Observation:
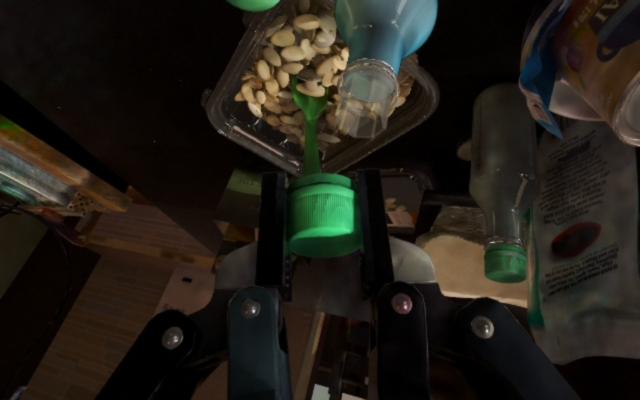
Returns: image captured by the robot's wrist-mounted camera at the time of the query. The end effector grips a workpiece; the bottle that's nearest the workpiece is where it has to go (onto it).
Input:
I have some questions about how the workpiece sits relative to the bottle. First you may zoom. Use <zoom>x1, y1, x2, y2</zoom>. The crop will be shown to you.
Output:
<zoom>230, 30, 480, 280</zoom>
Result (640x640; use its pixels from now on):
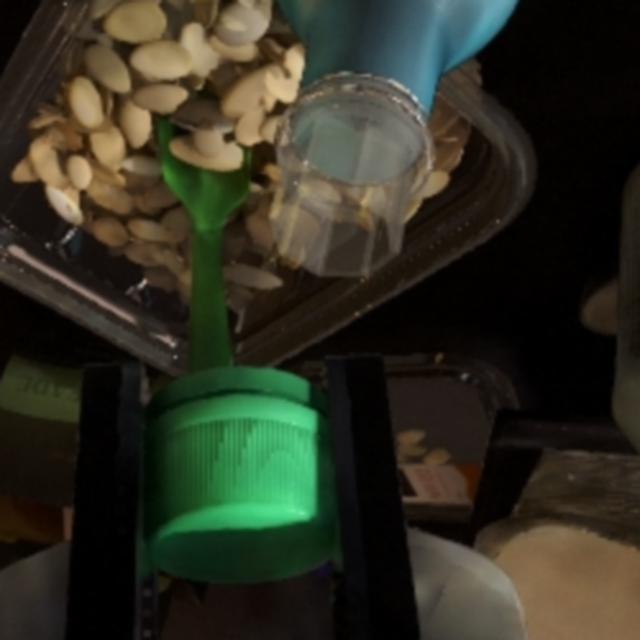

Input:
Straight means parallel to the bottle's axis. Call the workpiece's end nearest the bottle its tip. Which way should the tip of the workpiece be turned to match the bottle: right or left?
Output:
Right

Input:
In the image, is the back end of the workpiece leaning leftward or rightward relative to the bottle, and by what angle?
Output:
Rightward, 15°

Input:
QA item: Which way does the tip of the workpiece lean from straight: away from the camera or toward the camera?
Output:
The tip leans 3° away from the camera.

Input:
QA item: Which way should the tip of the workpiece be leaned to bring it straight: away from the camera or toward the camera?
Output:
The tip should be leaned 3° toward the camera.

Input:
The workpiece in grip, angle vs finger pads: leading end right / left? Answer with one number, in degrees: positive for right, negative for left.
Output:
0

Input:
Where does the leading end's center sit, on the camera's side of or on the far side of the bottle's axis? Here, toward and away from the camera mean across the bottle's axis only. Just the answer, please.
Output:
Camera's side

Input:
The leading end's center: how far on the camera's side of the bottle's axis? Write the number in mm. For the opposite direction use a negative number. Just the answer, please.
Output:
2.9

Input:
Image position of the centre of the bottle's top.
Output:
[333, 235]

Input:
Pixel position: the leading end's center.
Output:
[237, 417]

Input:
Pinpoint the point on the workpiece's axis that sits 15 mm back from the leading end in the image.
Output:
[240, 521]

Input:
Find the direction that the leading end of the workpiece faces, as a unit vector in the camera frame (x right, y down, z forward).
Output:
[-0.03, -0.87, 0.49]

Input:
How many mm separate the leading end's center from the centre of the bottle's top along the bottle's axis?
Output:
36.5 mm

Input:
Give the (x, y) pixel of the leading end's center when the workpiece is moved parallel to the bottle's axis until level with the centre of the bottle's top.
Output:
[291, 212]

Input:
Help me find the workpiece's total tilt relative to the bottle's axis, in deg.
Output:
15°
